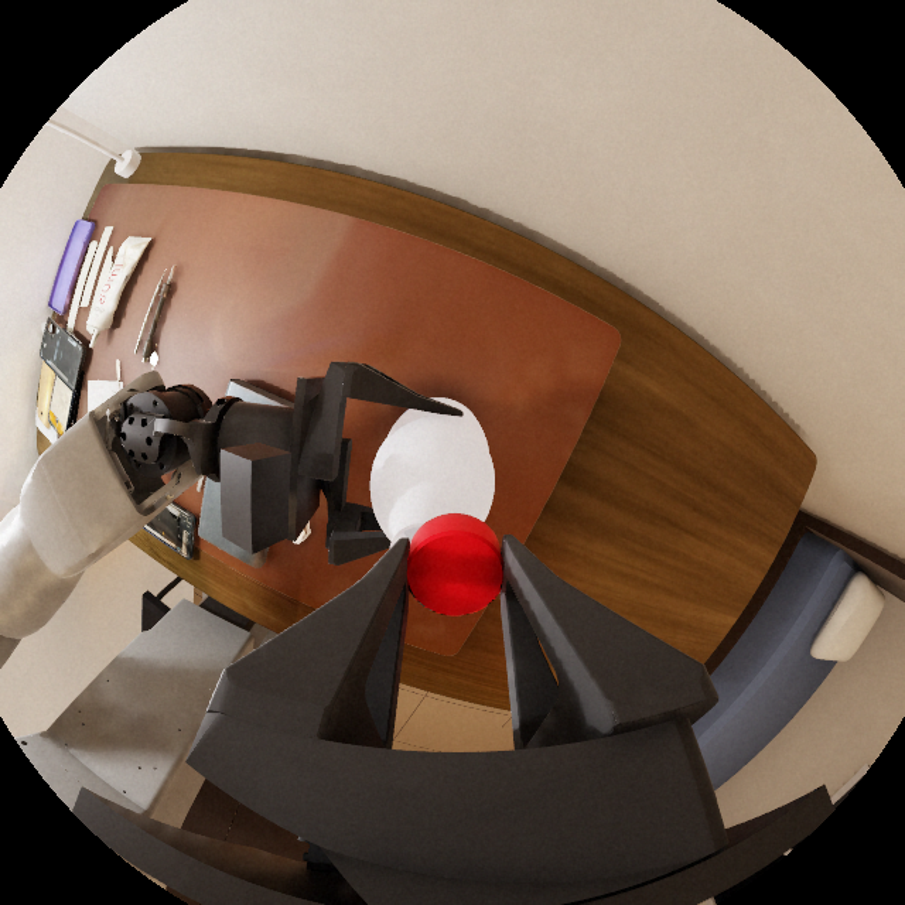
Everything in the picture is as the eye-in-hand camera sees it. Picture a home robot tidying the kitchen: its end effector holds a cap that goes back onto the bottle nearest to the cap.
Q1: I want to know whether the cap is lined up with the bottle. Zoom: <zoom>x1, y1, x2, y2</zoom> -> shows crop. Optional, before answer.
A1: <zoom>360, 490, 560, 690</zoom>
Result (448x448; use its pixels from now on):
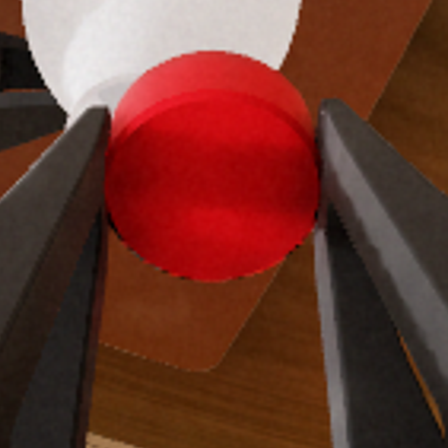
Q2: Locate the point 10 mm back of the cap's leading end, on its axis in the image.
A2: [212, 176]
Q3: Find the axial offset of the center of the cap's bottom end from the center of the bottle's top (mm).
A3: 8.0 mm
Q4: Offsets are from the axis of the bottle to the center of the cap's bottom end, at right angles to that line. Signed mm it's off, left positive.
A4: -11.2 mm
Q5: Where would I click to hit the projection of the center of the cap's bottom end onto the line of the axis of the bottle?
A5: [136, 166]
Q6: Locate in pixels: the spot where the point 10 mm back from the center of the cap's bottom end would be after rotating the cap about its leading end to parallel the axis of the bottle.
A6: [212, 177]
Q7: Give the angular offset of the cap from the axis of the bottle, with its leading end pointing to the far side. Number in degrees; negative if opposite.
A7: 1
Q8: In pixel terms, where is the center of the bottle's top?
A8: [139, 142]
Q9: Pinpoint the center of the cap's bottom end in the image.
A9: [211, 144]
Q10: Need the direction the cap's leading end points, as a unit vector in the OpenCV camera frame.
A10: [-0.01, -0.18, 0.98]
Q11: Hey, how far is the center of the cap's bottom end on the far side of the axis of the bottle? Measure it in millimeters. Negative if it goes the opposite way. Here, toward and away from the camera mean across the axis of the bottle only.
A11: -4.5
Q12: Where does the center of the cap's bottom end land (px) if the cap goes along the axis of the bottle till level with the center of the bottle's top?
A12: [210, 121]
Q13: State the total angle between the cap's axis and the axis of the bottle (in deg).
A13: 1 degree
